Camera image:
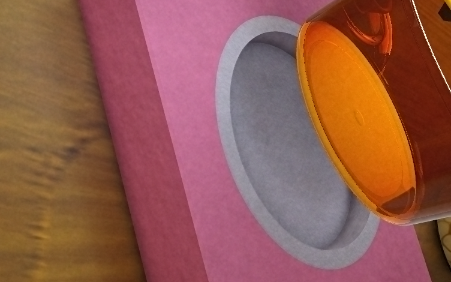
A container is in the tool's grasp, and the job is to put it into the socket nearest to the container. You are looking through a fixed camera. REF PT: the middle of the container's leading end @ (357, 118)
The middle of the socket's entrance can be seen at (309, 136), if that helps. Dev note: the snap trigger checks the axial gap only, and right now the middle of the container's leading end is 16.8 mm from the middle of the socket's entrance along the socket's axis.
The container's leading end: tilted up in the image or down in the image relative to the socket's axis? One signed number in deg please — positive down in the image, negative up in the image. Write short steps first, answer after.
Leading end at (357, 118)
30 mm back along its center line: (444, 81)
If it were straight, that would be at (443, 89)
The difference has a component of 6.5 px up in the image
At about 3.13 px/mm, that's 6.5 / 3.13 = 2.1 mm
Its rear end leans asin(2.1 / 30) = 4° that way, so its leading end points down in the image
So: 4
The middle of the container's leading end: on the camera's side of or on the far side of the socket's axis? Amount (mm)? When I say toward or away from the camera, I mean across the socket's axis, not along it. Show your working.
Leading end at (357, 118), socket at (309, 136)
Gap along the axis ≈ 16.8 mm
Pushed straight in, it lands at (318, 131)
Its miss has a component of 9.6 px away from the camera
Scale that way ≈ 1.45 px/mm
Offset = 9.6 / 1.45 = 6.6 mm
So: Far side, 6.6 mm
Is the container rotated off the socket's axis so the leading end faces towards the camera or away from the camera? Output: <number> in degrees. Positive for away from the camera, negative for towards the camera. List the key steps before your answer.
If it were straight, the container would be seen about 63° from end-on
It's seen about 70° from end-on
Its rear end leans 70 - 63 = 7° away from the camera, so its leading end points towards the camera
So: -7
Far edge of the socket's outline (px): (361, 118)
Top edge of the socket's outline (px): (271, 31)
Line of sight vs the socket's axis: 58°
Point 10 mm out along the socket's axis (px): (332, 128)
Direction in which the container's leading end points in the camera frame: [-0.67, 0.36, 0.65]
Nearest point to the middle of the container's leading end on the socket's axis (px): (349, 122)
